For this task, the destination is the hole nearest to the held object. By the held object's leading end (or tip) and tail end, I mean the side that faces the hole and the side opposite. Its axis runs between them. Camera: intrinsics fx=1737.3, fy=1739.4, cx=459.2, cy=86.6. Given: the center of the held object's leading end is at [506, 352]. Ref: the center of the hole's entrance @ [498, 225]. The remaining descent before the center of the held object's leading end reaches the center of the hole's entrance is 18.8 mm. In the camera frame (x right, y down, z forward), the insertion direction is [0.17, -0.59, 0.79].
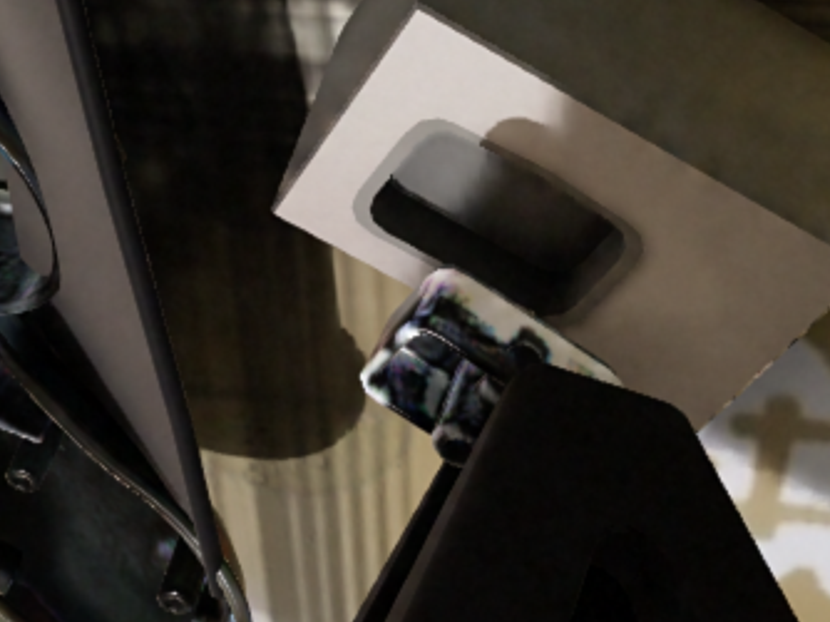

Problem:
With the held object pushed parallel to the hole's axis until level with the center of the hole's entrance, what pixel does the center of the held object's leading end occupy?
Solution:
[537, 204]
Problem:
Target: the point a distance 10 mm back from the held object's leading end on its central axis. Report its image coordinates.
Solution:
[473, 440]
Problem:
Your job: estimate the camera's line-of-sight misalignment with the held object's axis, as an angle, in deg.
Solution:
46°
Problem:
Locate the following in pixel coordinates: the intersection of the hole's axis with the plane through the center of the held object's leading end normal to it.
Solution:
[464, 373]
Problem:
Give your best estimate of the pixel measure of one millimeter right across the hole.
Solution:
10.9
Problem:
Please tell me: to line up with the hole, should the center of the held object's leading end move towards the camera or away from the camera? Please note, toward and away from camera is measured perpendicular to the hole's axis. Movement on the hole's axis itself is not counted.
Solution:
away
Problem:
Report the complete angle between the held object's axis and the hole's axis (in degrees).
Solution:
7°
